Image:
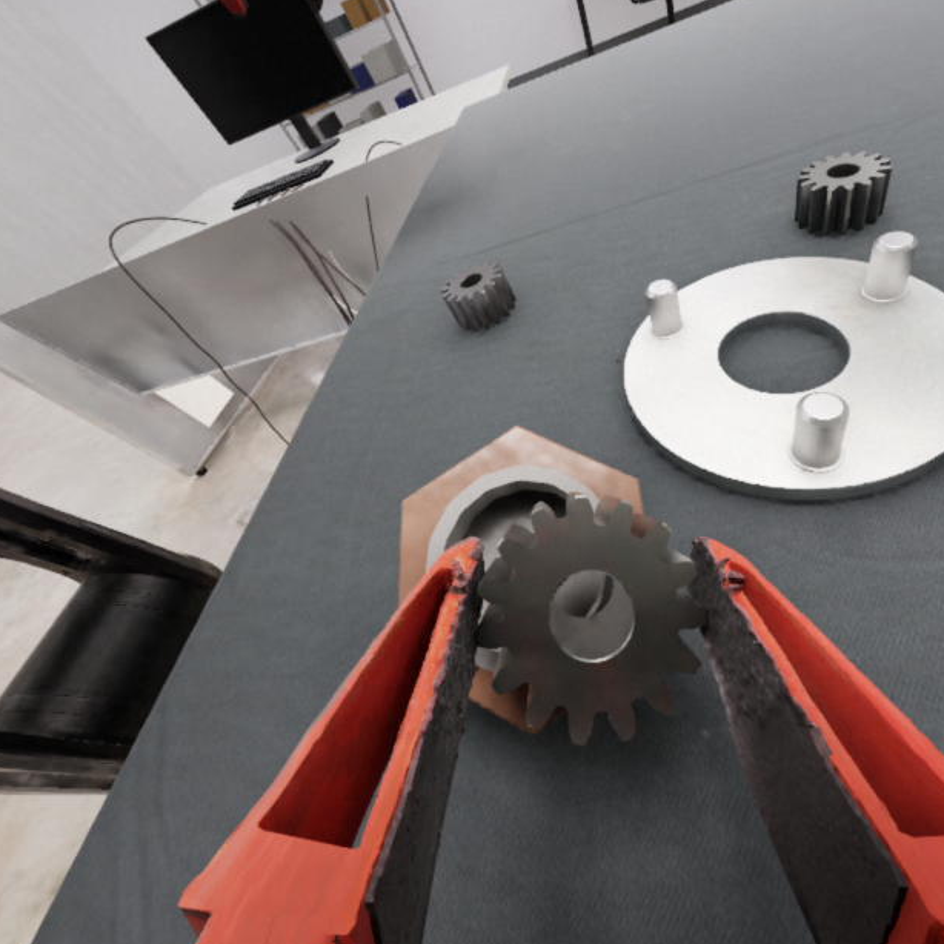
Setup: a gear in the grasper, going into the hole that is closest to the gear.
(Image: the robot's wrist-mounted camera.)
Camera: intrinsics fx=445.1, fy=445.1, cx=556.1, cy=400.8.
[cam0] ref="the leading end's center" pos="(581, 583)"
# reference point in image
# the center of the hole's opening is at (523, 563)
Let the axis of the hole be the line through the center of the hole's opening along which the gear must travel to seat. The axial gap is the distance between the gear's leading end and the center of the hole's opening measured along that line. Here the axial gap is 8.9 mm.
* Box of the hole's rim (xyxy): [442, 480, 607, 656]
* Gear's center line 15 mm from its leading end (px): (586, 599)
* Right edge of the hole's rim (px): (607, 563)
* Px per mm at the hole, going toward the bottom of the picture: 4.1
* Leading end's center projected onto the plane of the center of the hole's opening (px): (580, 582)

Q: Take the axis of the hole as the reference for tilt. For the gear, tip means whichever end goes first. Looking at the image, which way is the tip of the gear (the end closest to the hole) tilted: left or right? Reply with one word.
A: left

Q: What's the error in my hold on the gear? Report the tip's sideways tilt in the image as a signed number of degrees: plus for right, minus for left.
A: -2.9°

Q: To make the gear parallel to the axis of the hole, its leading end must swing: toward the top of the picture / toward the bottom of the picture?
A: Down

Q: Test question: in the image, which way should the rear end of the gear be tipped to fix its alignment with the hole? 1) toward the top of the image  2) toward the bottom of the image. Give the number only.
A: 1

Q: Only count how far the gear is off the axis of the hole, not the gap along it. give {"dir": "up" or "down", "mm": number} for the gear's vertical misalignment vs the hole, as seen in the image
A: {"dir": "down", "mm": 5}

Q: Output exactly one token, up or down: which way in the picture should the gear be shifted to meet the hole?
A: up
